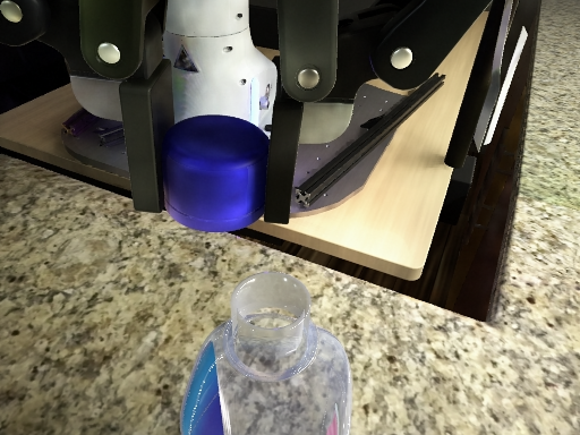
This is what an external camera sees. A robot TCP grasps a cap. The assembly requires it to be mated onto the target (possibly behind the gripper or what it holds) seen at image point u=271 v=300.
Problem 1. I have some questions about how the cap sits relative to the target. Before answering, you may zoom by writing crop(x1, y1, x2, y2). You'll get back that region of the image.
crop(70, 50, 430, 410)
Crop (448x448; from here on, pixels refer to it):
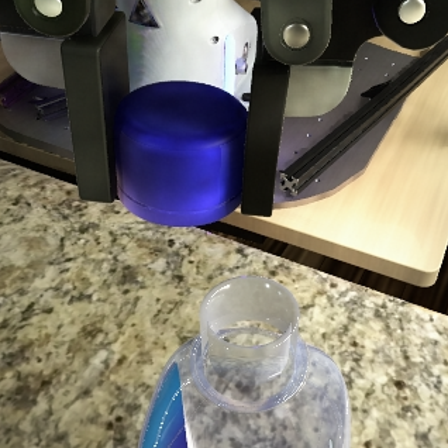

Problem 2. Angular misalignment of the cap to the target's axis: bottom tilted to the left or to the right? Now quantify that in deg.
3.3 deg left

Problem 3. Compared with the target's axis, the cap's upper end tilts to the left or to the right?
right

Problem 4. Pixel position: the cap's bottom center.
[182, 185]

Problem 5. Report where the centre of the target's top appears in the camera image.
[249, 311]

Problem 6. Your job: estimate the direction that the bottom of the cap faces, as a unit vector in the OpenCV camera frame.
[-0.10, 0.77, 0.63]

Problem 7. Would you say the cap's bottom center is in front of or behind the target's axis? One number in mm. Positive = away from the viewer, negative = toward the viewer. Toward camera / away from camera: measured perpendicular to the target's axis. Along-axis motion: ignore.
17.2

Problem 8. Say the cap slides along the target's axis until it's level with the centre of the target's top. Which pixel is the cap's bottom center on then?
[188, 265]

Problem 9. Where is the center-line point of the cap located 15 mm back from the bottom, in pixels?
[182, 132]

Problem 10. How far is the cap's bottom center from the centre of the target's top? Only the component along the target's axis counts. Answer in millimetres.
26.9 mm

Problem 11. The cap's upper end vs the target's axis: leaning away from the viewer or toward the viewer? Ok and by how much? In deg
1.0 deg toward

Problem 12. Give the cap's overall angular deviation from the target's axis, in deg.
3.5
